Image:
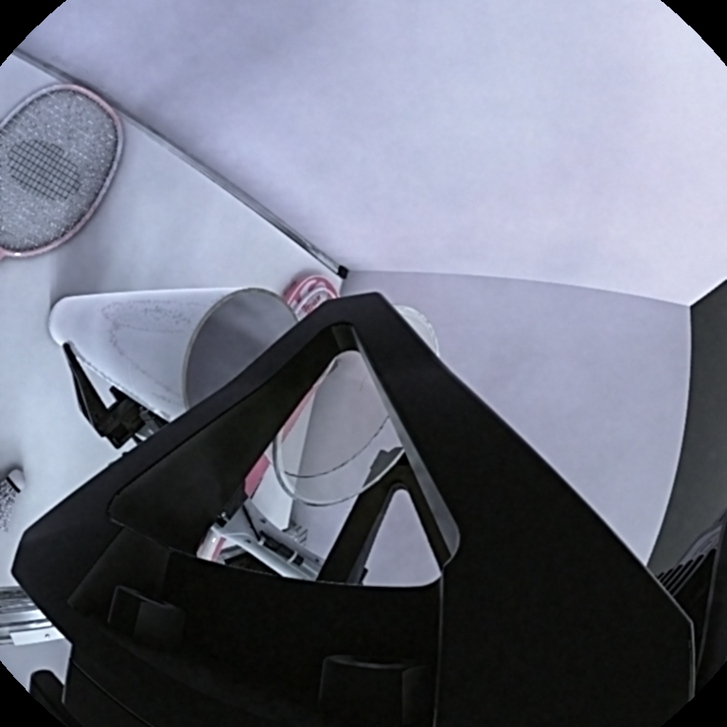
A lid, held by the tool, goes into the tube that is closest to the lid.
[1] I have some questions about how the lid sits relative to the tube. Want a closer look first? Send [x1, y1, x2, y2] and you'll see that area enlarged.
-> [60, 210, 420, 570]
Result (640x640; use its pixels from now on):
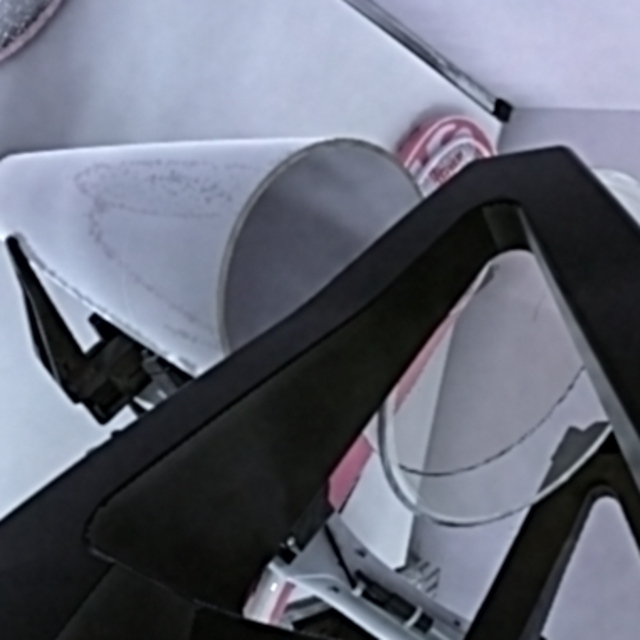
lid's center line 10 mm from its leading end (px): x=541, y=357
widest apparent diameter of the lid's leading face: 342 px
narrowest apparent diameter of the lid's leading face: 224 px
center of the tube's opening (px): x=346, y=290
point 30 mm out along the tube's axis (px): x=455, y=316
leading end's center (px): x=502, y=331
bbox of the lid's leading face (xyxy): [347, 161, 614, 474]
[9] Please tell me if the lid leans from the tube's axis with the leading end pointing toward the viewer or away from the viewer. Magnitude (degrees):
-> 11 deg away
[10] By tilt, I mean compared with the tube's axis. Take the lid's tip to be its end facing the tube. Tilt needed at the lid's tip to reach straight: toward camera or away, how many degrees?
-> Toward, 11°
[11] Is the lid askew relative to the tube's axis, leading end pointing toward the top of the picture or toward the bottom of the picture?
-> up
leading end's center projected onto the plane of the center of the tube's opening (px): x=346, y=293
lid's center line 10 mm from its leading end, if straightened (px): x=552, y=343
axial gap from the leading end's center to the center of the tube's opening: 40.3 mm
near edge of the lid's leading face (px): x=368, y=288
